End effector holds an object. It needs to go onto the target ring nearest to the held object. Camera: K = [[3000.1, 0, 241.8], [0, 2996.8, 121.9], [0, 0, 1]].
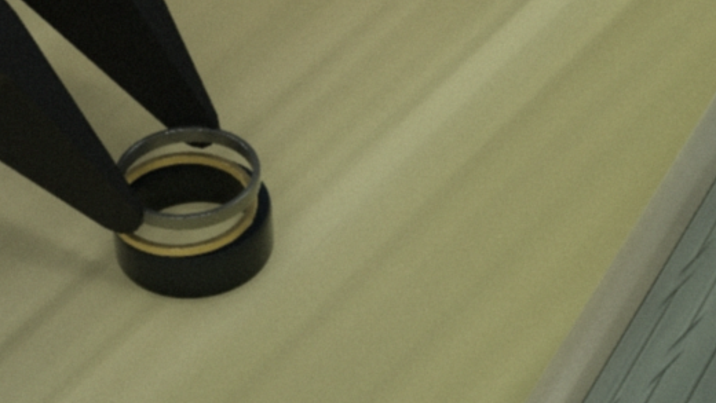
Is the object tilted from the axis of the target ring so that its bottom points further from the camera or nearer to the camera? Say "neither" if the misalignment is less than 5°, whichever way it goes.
neither
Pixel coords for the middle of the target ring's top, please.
x=182, y=198
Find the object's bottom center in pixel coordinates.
x=188, y=183
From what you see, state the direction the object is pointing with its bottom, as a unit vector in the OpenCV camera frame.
[0.07, 0.79, 0.61]
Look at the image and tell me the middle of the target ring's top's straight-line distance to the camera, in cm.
42.9 cm
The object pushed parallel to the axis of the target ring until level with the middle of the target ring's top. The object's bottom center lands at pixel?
x=189, y=198
